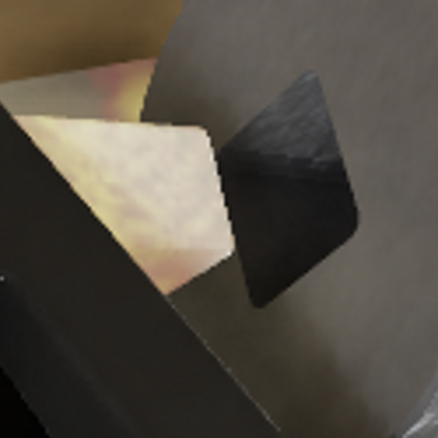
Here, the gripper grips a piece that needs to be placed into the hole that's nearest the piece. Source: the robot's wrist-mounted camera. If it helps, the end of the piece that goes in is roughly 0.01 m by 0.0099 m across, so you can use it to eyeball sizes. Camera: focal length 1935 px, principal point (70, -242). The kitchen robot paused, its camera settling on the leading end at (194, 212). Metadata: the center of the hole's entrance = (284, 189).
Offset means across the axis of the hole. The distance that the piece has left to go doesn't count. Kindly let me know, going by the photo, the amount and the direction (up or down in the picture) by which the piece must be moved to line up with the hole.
Up, 2 mm
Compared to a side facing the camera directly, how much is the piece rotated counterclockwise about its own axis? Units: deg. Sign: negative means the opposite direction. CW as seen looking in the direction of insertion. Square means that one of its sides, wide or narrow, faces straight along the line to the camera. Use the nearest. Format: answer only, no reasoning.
+24
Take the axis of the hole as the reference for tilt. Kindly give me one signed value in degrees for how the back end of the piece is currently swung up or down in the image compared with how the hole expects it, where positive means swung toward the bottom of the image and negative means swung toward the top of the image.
+4°
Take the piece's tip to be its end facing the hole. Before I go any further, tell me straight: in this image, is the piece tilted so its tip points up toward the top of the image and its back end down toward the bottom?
Yes
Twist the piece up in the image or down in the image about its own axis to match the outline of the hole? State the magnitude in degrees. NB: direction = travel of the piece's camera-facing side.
4° up
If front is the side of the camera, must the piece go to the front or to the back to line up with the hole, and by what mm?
To the front, 1 mm.
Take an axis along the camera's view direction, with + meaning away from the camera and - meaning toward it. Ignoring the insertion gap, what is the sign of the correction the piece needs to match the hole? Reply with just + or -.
-
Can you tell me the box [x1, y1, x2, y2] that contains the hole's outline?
[212, 64, 364, 314]
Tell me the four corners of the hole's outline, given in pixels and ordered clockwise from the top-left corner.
(212, 151), (314, 64), (364, 232), (253, 314)
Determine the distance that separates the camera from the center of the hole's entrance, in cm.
14.8 cm
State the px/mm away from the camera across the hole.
8.5
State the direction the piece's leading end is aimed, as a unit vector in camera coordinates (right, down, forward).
[0.86, 0.14, 0.49]
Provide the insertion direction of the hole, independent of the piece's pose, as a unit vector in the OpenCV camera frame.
[0.84, 0.21, 0.51]
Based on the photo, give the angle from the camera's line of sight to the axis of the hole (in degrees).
51
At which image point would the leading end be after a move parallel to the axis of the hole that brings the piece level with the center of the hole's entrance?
(270, 220)
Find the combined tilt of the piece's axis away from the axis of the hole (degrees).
4
